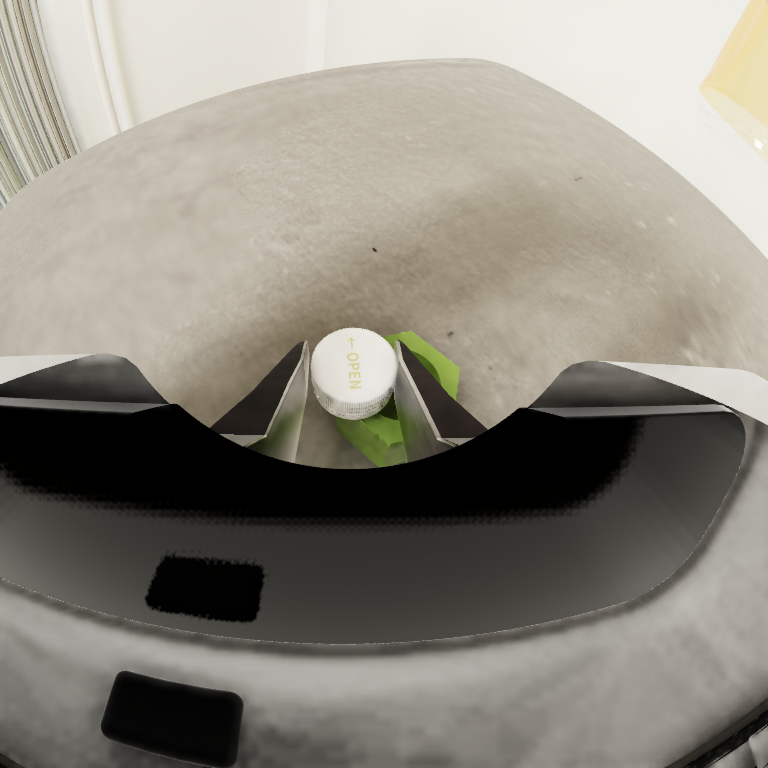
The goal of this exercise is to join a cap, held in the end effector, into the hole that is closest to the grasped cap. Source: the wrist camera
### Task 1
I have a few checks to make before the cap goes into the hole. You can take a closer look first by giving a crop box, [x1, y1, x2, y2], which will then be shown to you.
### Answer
[170, 230, 500, 560]
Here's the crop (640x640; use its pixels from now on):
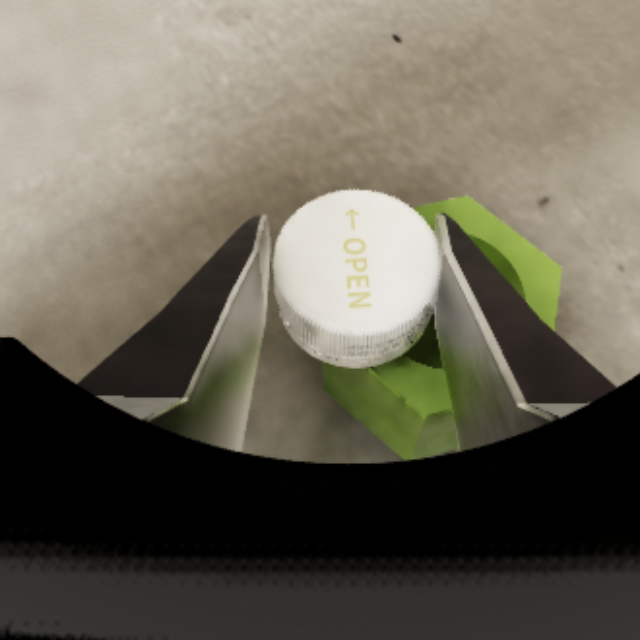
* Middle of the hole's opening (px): x=448, y=296
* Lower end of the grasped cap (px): x=355, y=295
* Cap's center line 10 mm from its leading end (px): x=356, y=270
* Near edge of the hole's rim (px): x=436, y=368
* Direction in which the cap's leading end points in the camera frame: [-0.10, 0.45, 0.89]
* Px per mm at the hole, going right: 5.0
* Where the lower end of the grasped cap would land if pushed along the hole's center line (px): x=354, y=301
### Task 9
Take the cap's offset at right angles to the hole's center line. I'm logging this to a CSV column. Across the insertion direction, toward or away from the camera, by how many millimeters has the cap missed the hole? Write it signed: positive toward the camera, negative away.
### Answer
5.1
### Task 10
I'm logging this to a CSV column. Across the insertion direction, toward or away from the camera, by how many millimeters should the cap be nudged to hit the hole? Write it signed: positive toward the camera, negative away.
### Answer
-5.1
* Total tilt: 1°
